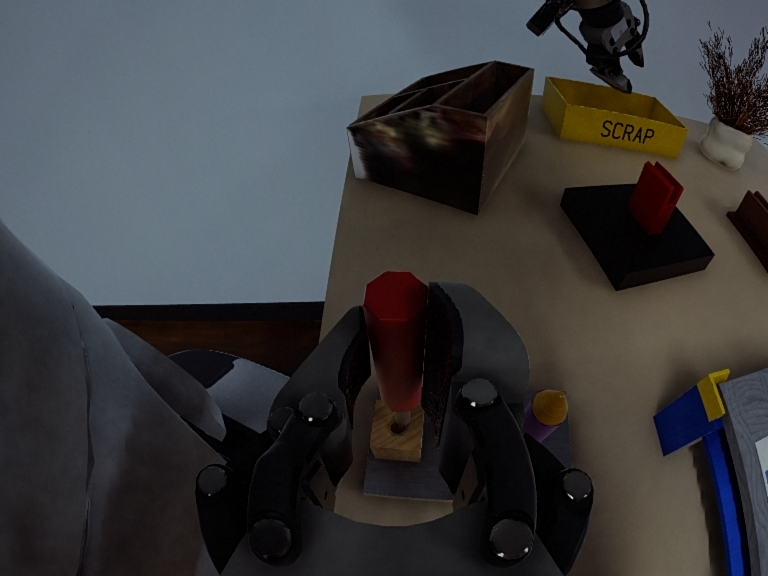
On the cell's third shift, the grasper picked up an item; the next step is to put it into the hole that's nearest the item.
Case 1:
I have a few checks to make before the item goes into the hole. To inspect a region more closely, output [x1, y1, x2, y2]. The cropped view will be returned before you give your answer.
[340, 360, 440, 460]
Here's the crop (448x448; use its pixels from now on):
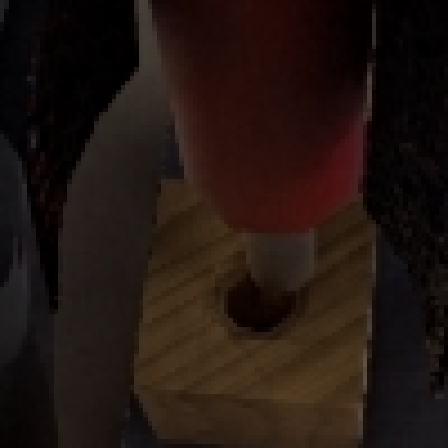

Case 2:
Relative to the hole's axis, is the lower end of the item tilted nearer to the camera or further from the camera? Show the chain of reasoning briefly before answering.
If it were straight, the item would be seen about 18° from end-on
It's seen about 17° from end-on
Its top leans 18 - 17 = 1° nearer to the camera, so its lower end points further from the camera
Answer: Further

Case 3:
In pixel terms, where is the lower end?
(281, 263)

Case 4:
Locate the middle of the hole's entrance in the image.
(257, 290)

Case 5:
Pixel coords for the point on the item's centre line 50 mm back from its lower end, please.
(273, 120)

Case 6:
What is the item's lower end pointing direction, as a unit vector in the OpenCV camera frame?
[0.06, 0.60, 0.80]

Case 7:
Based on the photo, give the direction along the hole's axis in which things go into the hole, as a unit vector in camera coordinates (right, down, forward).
[0.08, 0.62, 0.78]

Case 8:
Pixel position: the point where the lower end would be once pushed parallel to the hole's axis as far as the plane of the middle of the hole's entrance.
(283, 286)
